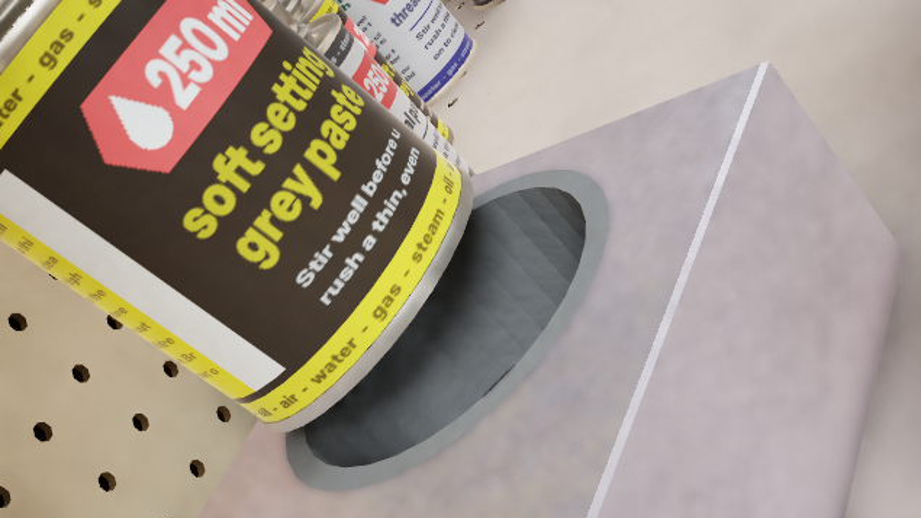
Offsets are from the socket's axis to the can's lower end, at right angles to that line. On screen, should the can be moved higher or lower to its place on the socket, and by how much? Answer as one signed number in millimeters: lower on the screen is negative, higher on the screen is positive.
+7.2 mm
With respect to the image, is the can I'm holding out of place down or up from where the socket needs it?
down
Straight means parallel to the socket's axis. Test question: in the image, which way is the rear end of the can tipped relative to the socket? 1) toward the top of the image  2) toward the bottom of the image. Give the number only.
2
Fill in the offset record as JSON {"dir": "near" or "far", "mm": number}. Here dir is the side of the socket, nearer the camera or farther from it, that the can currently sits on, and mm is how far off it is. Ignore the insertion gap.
{"dir": "far", "mm": 12.0}
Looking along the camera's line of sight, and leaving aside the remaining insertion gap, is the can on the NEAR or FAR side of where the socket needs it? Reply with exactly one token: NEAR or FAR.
FAR
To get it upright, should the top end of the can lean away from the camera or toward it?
toward
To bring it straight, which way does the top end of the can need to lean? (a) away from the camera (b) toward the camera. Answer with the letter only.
b
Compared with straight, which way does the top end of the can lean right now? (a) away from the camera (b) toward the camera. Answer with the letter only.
a
